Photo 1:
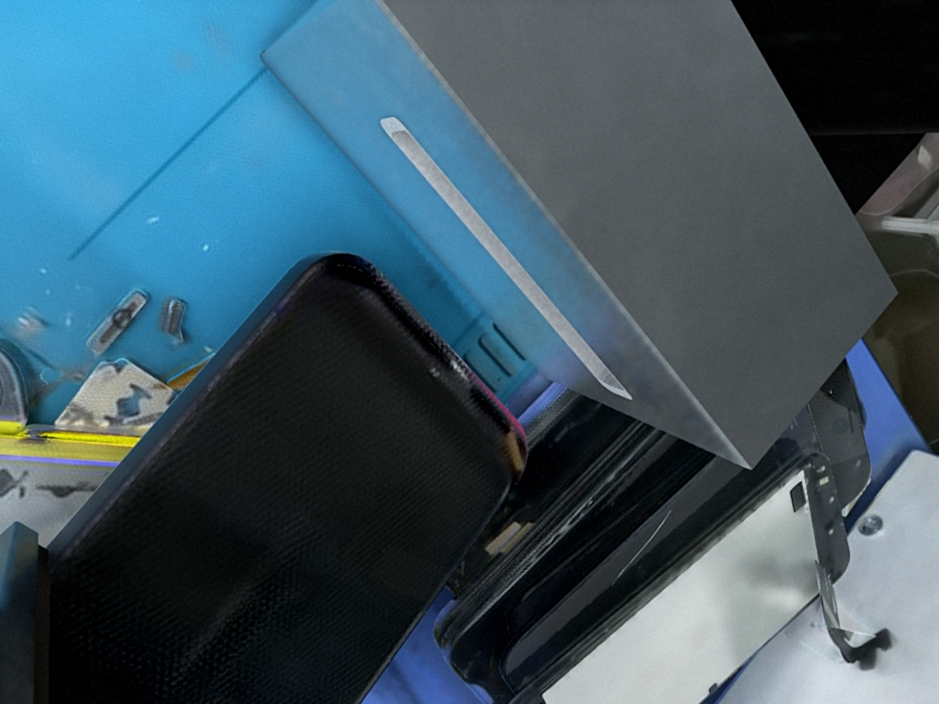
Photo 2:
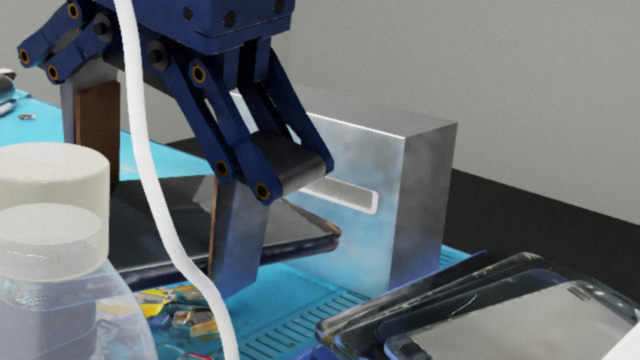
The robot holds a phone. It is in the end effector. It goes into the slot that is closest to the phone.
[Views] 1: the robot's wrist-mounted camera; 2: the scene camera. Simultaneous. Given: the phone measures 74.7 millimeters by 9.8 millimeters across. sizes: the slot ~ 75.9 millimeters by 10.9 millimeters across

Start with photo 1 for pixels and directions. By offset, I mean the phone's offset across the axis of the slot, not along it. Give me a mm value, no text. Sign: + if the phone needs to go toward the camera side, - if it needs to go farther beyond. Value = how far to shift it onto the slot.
9.3

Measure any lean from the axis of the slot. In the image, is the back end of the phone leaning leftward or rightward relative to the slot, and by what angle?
Rightward, 5°

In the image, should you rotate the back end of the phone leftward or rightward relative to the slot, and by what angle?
Leftward, 5°

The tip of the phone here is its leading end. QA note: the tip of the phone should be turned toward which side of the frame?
Right

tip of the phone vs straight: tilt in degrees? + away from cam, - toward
+8°

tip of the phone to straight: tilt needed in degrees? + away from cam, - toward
-8°

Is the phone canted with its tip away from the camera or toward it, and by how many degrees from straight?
Tip away from the camera, 8°
